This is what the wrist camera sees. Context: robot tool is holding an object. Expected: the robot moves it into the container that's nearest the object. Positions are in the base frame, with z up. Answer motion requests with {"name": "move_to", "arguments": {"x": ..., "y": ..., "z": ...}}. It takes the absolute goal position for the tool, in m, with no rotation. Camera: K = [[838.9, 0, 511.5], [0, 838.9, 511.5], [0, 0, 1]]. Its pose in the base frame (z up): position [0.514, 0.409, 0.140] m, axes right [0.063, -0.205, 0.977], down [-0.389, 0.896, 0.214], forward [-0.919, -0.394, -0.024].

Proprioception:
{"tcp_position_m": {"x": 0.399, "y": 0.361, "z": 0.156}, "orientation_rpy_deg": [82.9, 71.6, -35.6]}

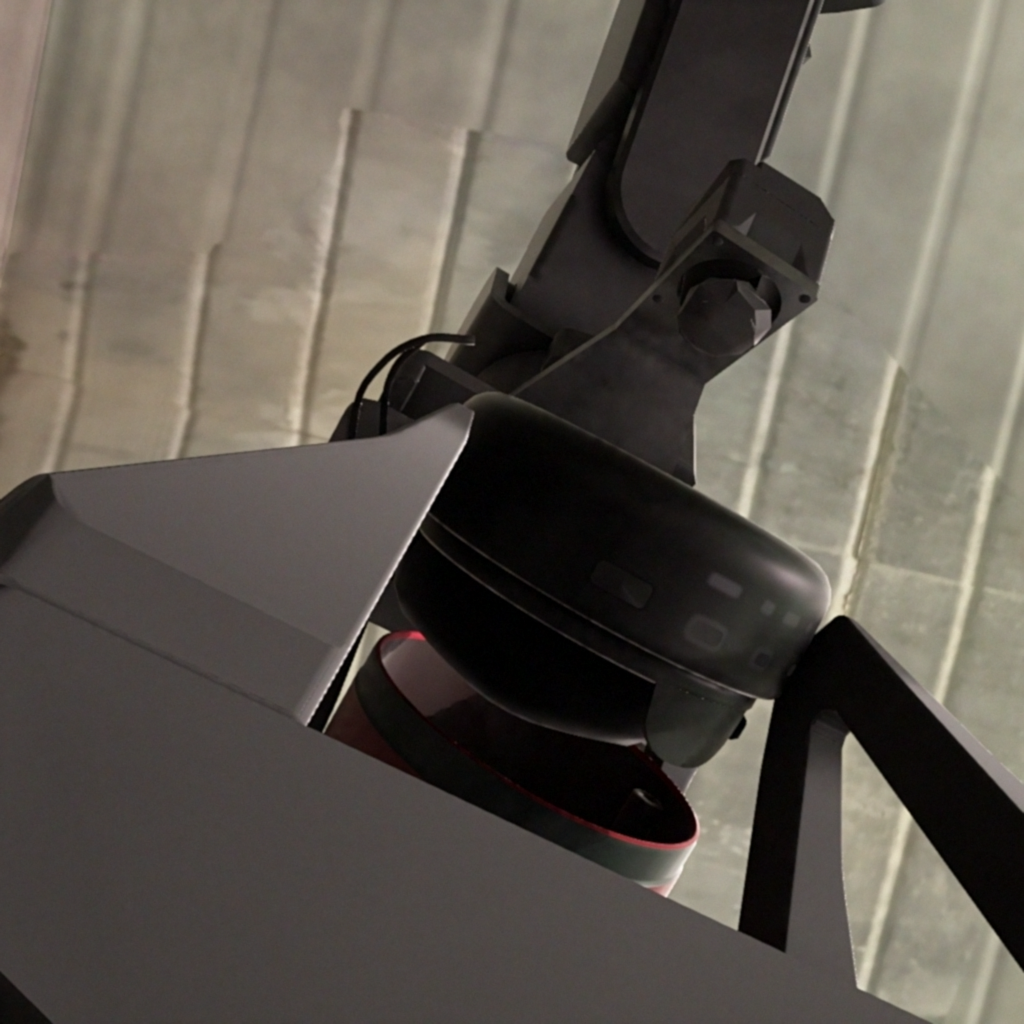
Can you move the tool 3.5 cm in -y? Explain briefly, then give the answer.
Now at {"x": 0.399, "y": 0.361, "z": 0.156}
Move by {"x": 0.000, "y": -0.035, "z": 0.000}
x: 0.399 + 0.000 = 0.399
y: 0.361 - 0.035 = 0.326
z: 0.156 + 0.000 = 0.156
Answer: {"name": "move_to", "arguments": {"x": 0.399, "y": 0.326, "z": 0.156}}
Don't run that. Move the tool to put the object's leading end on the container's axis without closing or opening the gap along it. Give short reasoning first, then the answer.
Now at {"x": 0.399, "y": 0.361, "z": 0.156}
Move by {"x": -0.010, "y": -0.002, "z": 0.009}
x: 0.399 - 0.010 = 0.389
y: 0.361 - 0.002 = 0.359
z: 0.156 + 0.009 = 0.165
Answer: {"name": "move_to", "arguments": {"x": 0.389, "y": 0.359, "z": 0.165}}
